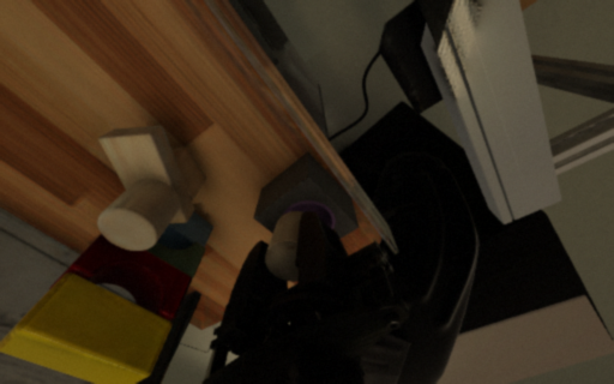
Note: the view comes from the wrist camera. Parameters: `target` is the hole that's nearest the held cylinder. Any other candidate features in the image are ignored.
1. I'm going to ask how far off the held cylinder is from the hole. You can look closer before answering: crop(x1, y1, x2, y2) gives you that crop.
crop(230, 170, 360, 300)
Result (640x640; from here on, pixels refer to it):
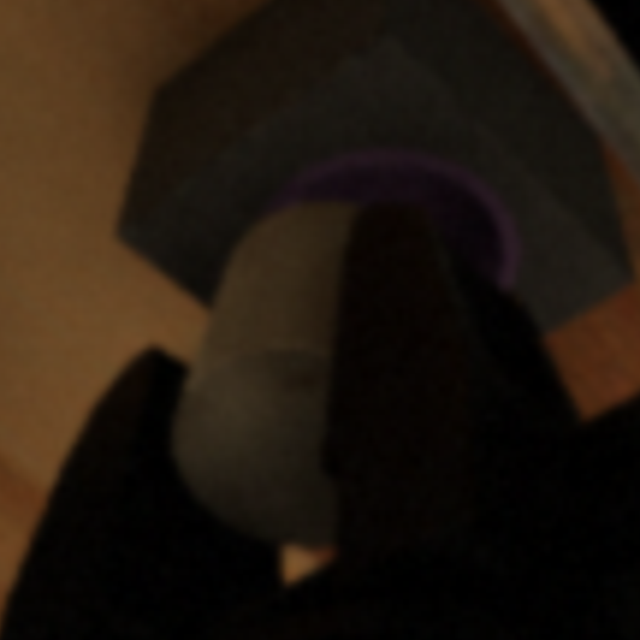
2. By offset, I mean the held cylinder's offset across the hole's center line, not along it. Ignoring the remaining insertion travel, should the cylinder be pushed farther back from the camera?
Yes.
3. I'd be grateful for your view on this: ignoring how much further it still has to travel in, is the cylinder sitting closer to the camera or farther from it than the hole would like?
closer
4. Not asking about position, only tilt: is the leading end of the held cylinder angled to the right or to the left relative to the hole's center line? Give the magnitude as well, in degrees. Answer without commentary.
5.8 degrees right
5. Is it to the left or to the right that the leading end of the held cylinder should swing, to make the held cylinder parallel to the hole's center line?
left
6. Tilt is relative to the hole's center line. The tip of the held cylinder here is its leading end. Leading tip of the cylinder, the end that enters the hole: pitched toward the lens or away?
Away
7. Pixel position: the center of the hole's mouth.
(385, 258)
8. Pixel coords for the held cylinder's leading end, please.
(334, 293)
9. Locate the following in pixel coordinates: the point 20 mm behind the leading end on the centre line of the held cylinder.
(312, 393)
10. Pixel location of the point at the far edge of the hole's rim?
(383, 345)
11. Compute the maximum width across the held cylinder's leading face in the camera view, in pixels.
219
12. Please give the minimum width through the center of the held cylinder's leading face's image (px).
178
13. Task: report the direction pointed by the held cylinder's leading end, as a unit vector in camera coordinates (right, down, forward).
[0.10, -0.45, 0.89]
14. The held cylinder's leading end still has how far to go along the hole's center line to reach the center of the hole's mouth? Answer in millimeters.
10.8 mm
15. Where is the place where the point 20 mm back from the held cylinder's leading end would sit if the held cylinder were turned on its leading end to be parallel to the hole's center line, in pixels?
(329, 408)
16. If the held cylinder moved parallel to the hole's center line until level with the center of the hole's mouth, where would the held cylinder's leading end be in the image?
(336, 240)
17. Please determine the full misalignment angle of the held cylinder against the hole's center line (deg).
8.4
